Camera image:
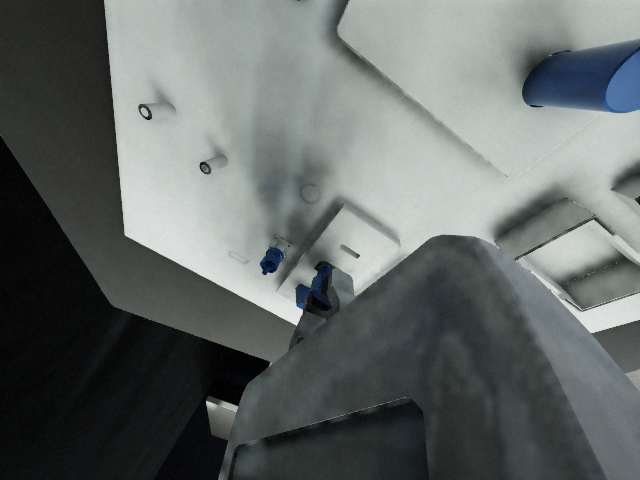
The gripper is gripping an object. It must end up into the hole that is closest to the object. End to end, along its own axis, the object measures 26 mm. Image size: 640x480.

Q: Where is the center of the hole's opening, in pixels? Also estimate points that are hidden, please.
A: [329, 270]
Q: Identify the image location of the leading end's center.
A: [328, 272]
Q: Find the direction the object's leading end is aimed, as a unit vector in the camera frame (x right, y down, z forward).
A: [0.14, -0.58, 0.80]
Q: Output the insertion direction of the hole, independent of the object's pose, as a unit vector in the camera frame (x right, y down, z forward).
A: [0.20, -0.58, 0.79]
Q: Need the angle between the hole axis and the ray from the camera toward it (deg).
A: 45
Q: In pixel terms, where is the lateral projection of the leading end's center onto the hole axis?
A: [328, 272]
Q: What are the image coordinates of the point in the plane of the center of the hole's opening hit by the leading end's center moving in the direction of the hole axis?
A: [329, 270]
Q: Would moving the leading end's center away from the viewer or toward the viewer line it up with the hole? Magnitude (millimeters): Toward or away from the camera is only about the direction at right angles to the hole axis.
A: 0.1 mm away
